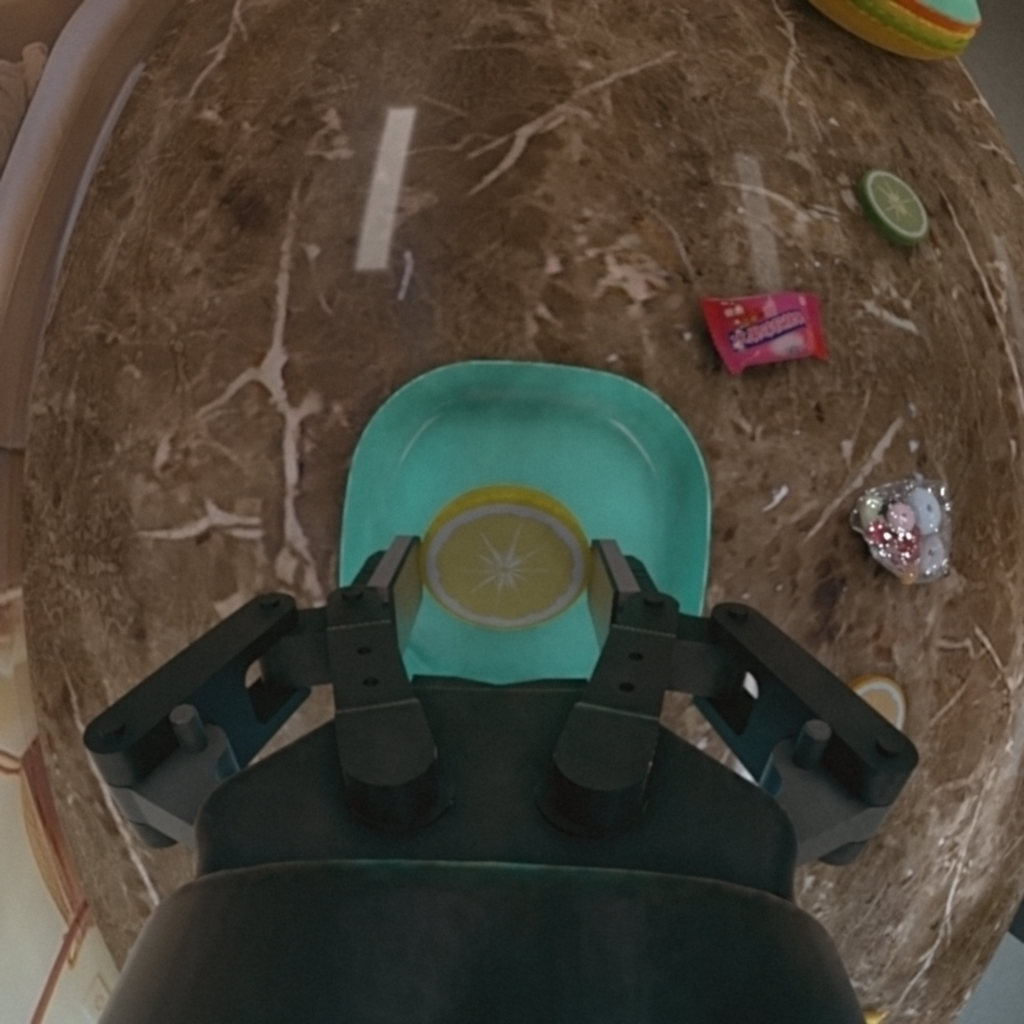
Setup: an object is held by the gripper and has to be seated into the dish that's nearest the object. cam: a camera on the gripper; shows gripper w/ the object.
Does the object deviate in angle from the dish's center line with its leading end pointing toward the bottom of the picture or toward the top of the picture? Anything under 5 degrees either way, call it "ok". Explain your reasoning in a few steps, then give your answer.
Leading end at (505, 553)
10 mm back along its center line: (504, 574)
If it were straight, that would be at (505, 554)
The difference has a component of 20.1 px toward the bottom of the picture
At about 3.42 px/mm, that's 20.1 / 3.42 = 5.9 mm
Its rear end leans asin(5.9 / 10) = 36° that way, so its leading end points toward the top of the picture
=> Up

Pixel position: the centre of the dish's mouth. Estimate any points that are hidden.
(526, 548)

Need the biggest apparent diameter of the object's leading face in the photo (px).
162 px

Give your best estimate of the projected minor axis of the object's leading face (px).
128 px

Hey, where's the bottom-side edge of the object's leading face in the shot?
(506, 611)

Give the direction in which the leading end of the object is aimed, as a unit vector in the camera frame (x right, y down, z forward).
[0.01, -0.55, 0.83]

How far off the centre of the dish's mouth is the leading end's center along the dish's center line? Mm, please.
Unclear from nearly end-on: probably 3 to 23 mm. A look from the side would help.

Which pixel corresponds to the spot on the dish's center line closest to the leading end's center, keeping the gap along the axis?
(527, 550)

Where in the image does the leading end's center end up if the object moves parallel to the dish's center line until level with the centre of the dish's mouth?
(506, 550)
